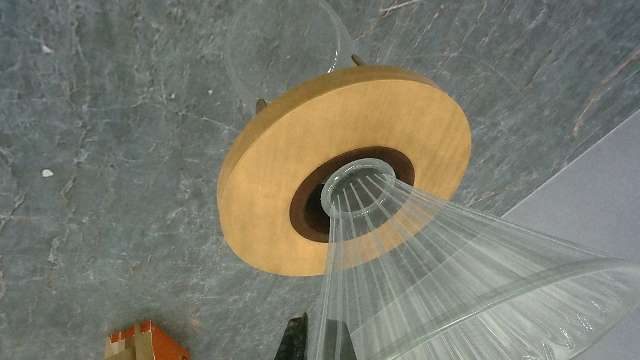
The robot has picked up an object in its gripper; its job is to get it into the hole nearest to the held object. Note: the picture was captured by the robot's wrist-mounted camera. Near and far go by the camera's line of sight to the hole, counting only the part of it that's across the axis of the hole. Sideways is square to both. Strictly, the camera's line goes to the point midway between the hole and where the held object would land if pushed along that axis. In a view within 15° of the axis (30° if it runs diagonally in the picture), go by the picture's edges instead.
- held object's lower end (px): (357, 189)
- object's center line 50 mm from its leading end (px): (416, 288)
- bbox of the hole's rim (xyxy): [306, 161, 400, 233]
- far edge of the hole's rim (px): (368, 224)
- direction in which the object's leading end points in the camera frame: [-0.30, -0.62, 0.72]
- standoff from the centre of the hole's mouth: 5.0 mm
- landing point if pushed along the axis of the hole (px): (353, 181)
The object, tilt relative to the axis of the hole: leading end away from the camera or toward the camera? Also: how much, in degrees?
away, 3 degrees
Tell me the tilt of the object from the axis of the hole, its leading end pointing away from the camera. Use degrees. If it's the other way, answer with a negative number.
3
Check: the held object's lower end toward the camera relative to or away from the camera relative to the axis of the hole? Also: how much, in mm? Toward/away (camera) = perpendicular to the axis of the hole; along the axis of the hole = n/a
toward, 12.4 mm
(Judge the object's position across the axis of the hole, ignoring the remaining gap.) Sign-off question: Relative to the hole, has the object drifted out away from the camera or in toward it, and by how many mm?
In toward the camera, 12.4 mm
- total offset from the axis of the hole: 12.9 mm
